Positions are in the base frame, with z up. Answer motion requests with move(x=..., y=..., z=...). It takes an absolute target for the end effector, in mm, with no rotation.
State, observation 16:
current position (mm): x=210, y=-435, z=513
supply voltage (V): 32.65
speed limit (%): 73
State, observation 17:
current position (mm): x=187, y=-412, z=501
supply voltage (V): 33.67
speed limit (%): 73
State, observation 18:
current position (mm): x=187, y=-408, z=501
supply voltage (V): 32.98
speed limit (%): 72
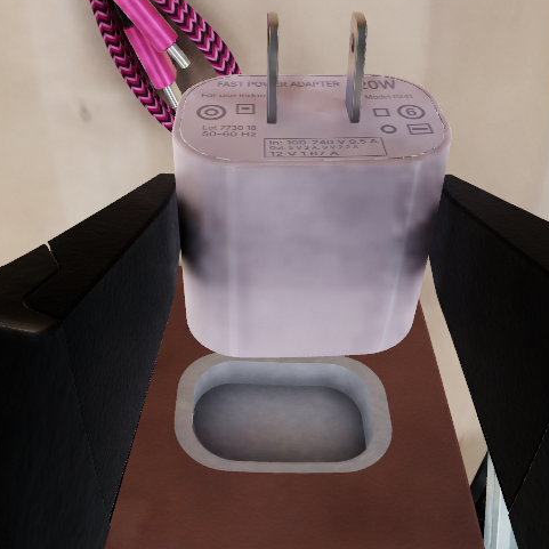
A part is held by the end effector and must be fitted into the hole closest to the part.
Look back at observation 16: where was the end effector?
x=210, y=-435, z=513
